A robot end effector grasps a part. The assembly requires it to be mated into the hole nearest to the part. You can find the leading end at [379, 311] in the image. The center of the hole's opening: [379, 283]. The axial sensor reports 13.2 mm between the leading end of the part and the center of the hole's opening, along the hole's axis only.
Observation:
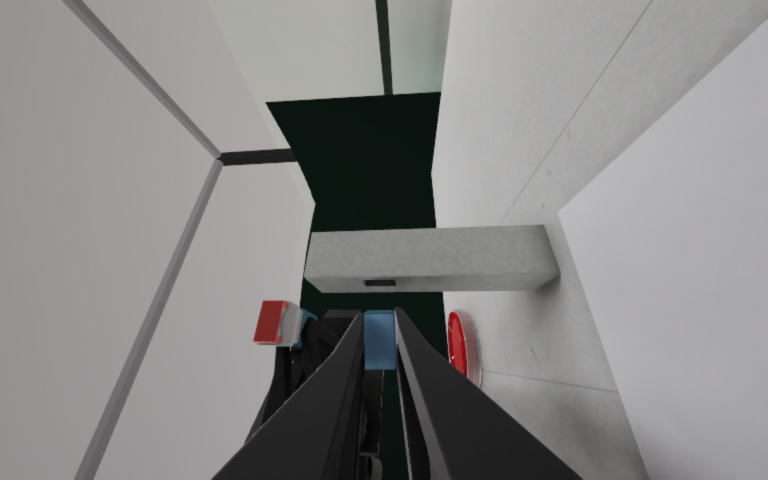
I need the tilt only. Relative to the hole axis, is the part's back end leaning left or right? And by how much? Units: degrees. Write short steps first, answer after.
Leading end at [379, 311]
20 mm back along its center line: [380, 358]
If it were straight, that would be at [377, 360]
The difference has a component of 2.5 px right
At about 2.35 px/mm, that's 2.5 / 2.35 = 1.1 mm
Its back end leans asin(1.1 / 20) = 3° that way, so its leading end points left
Final answer: Right, 3 deg
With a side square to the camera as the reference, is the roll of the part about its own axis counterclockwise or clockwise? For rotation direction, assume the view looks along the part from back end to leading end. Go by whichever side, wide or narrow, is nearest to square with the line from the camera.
Counterclockwise
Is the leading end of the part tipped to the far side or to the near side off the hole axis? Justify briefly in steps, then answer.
If it were straight, the part would be seen about 78° from end-on
It's seen about 95° from end-on
Its back end leans 95 - 78 = 17° to the far side, so its leading end points to the near side
Final answer: Near side
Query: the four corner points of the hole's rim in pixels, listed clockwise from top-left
[361, 280], [395, 279], [396, 286], [365, 286]
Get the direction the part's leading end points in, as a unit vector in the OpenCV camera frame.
[-0.03, -0.98, 0.20]
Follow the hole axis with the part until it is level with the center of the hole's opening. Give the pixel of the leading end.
[379, 282]
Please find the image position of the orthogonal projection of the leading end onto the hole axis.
[378, 311]
